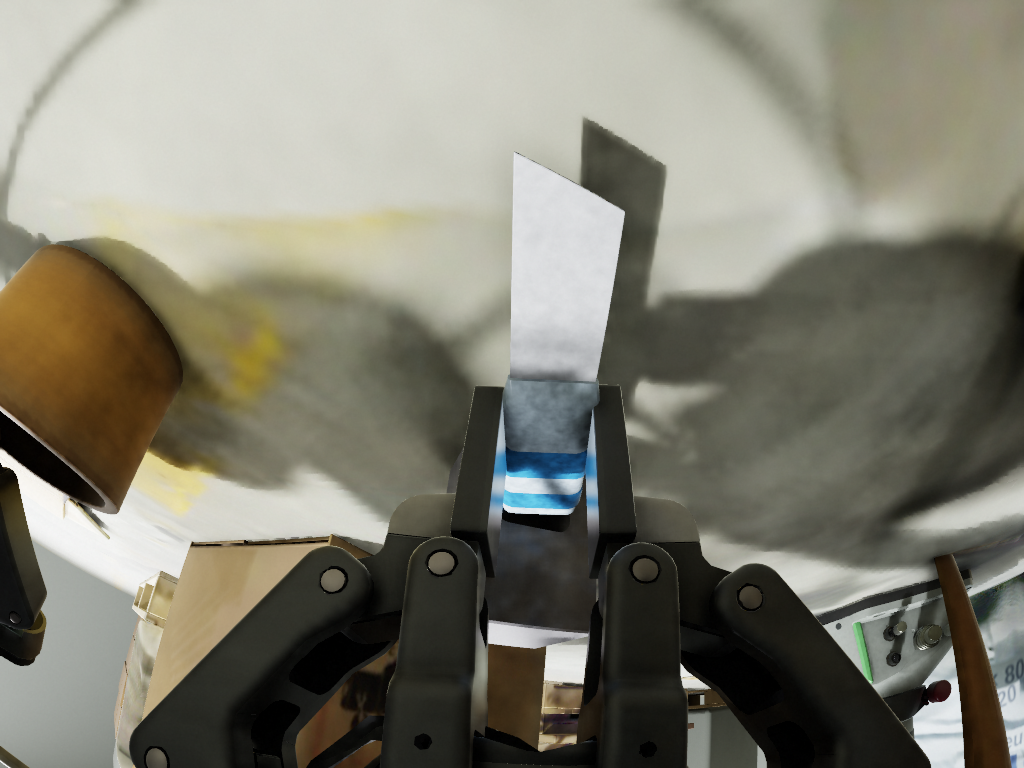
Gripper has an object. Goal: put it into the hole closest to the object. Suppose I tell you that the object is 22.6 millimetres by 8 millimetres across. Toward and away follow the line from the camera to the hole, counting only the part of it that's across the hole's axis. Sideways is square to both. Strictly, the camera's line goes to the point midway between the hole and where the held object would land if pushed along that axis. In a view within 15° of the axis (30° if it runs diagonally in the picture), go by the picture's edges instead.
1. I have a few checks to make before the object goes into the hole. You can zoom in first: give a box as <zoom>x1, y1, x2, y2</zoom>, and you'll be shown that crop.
<zoom>450, 200, 870, 620</zoom>
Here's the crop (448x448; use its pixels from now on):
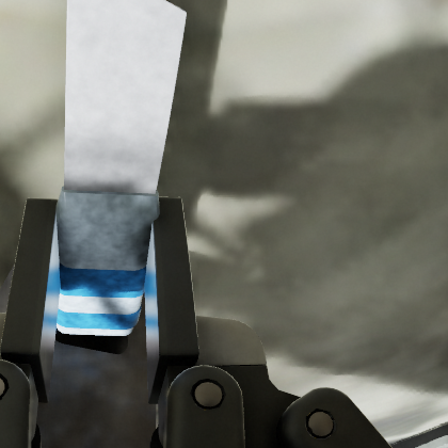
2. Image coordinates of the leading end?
(94, 328)
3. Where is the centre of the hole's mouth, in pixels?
(90, 334)
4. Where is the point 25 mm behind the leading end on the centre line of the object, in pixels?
(100, 275)
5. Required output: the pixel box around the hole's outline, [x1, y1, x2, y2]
[50, 314, 127, 354]
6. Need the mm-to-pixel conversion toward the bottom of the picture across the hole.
3.5
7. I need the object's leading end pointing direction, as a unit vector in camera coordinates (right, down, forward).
[-0.01, 0.71, 0.71]
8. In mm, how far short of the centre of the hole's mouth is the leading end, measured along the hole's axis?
4 mm
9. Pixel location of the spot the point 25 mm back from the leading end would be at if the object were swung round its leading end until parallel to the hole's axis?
(136, 290)
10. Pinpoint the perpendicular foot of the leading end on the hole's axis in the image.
(95, 329)
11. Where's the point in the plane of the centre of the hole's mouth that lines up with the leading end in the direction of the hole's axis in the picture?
(89, 333)
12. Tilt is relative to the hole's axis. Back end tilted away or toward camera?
toward
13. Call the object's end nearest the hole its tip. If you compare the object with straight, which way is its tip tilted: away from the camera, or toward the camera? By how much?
Away from the camera, 8 degrees
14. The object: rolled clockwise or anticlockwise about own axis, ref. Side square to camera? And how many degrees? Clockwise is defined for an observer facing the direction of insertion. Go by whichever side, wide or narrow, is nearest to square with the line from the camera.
5° anticlockwise
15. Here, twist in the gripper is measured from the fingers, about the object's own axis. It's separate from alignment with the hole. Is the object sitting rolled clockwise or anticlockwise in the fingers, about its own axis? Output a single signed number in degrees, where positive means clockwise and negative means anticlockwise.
-1
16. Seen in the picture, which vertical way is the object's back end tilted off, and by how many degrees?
Up, 19°
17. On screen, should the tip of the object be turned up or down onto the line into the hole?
up
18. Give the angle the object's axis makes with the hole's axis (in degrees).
21
